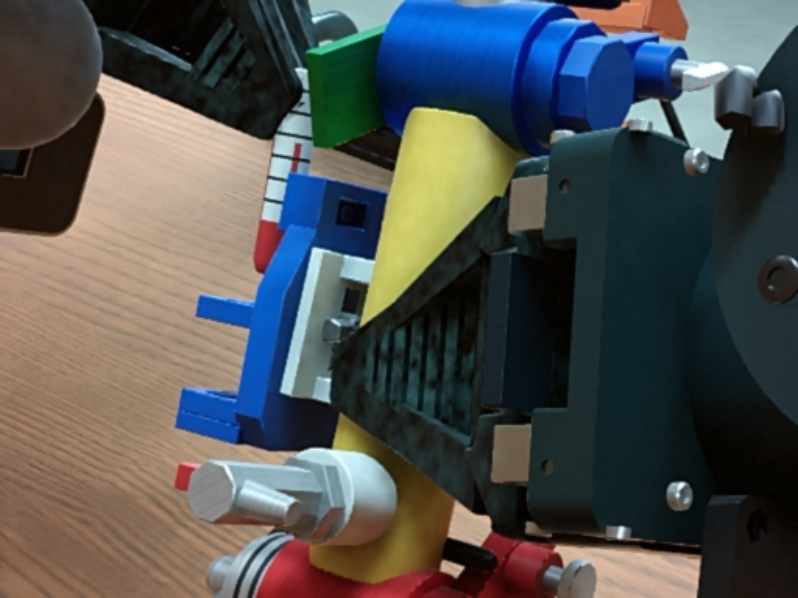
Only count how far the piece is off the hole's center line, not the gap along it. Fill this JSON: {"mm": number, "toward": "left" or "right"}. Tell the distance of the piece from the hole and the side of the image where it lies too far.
{"mm": 3.8, "toward": "right"}
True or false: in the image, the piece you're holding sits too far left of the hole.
False
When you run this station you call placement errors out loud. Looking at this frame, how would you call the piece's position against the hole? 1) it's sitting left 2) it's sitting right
2
